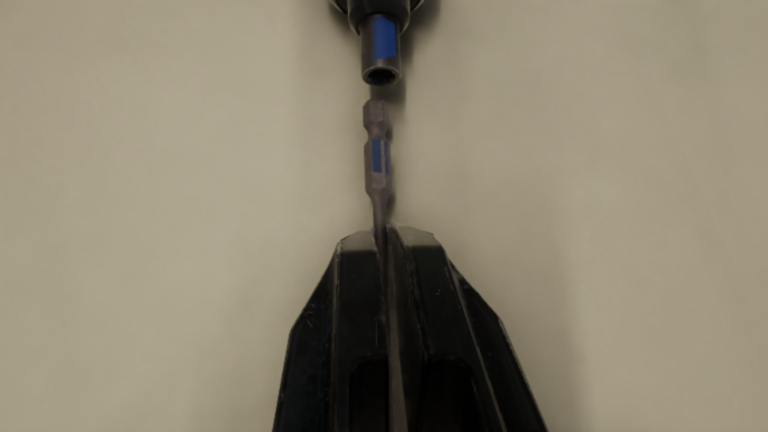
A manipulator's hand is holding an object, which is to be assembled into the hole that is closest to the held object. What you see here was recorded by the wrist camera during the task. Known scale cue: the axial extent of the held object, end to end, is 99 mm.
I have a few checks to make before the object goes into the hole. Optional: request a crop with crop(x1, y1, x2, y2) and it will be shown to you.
crop(290, 40, 460, 210)
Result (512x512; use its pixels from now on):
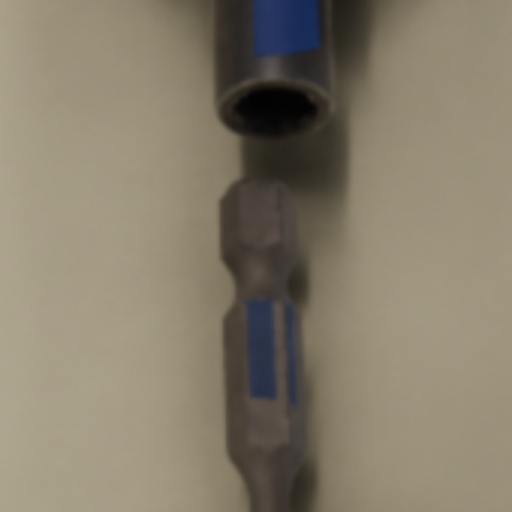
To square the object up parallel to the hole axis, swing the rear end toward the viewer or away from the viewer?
away
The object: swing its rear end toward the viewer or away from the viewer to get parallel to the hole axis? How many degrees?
away, 2°
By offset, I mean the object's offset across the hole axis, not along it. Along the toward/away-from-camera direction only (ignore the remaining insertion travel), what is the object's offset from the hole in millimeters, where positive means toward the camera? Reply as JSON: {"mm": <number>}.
{"mm": -8}
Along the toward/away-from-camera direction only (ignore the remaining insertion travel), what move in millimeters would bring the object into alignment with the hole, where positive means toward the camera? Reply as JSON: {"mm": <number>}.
{"mm": 8}
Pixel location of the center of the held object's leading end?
(257, 190)
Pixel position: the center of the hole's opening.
(275, 111)
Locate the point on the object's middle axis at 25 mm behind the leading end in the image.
(267, 450)
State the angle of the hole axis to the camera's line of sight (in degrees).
60°
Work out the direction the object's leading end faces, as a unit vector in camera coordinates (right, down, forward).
[-0.04, -0.97, 0.25]
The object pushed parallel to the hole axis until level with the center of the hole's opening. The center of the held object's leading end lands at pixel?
(256, 160)
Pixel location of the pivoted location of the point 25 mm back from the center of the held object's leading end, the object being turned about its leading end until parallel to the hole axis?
(265, 453)
